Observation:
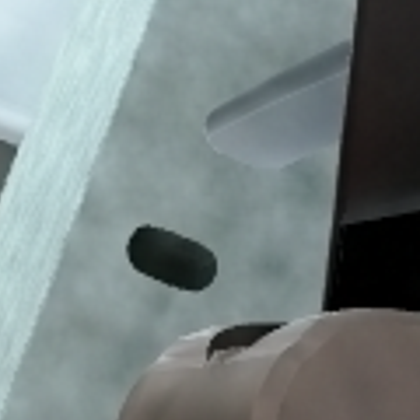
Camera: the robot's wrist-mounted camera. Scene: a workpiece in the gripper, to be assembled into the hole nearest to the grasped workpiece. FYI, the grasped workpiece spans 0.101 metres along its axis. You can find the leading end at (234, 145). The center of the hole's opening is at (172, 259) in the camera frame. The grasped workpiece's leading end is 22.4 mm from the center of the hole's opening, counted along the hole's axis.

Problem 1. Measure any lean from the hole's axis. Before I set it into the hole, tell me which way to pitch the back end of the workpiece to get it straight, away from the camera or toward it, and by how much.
Toward the camera by 9°
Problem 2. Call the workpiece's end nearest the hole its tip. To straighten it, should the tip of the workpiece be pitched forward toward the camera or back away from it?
The tip should be pitched back away from the camera.
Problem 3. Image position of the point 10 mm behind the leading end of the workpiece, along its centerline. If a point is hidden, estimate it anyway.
(302, 110)
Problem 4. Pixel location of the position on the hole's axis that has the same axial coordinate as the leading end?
(266, 217)
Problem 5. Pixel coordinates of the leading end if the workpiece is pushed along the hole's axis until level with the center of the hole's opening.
(144, 195)
